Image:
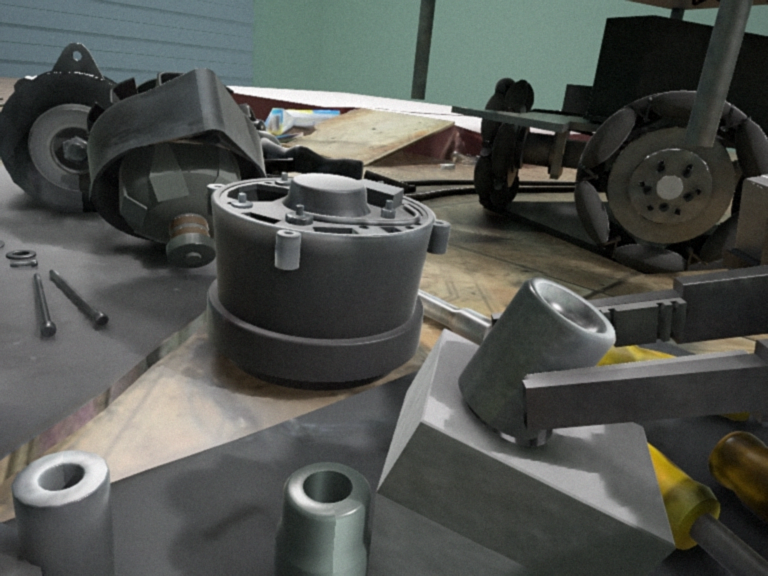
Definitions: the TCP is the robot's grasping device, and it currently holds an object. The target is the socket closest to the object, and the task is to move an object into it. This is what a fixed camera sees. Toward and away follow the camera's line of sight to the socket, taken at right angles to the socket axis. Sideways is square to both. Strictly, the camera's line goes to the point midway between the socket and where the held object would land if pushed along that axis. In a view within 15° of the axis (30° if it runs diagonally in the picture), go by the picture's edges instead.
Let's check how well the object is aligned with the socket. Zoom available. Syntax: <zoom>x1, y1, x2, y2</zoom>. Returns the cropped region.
<zoom>390, 250, 650, 510</zoom>
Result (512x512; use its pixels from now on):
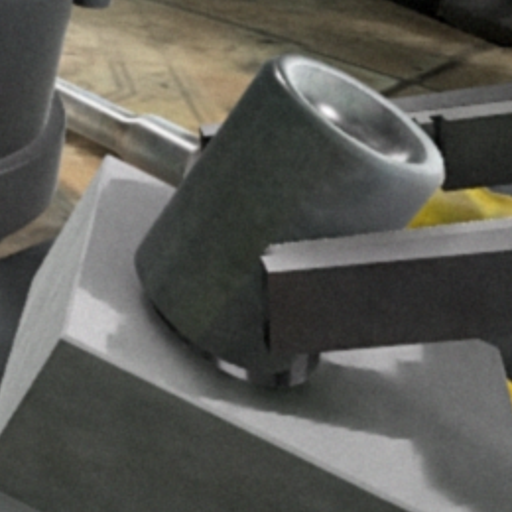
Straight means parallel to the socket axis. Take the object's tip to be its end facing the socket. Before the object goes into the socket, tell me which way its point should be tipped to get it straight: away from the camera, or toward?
Away
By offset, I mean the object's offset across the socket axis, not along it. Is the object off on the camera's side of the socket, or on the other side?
the camera's side
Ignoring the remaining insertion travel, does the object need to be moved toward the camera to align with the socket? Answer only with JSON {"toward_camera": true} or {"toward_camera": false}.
{"toward_camera": false}
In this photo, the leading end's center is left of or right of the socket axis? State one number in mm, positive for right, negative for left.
-2.1
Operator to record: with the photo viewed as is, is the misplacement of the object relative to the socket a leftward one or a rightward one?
Leftward
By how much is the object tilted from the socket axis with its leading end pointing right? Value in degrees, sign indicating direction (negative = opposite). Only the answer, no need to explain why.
-1.4
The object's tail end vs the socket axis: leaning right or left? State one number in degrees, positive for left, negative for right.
-1.4
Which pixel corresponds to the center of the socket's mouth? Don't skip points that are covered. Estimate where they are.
(230, 306)
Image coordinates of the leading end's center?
(216, 300)
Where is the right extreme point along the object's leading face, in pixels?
(295, 361)
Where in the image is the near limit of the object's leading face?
(188, 338)
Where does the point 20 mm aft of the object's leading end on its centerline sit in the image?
(294, 196)
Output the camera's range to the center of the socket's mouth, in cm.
17.4 cm
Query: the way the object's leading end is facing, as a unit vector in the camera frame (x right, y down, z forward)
[-0.45, 0.79, 0.42]
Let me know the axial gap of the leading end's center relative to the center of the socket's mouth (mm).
1.4
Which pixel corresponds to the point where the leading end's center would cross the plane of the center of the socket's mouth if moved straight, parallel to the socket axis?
(211, 306)
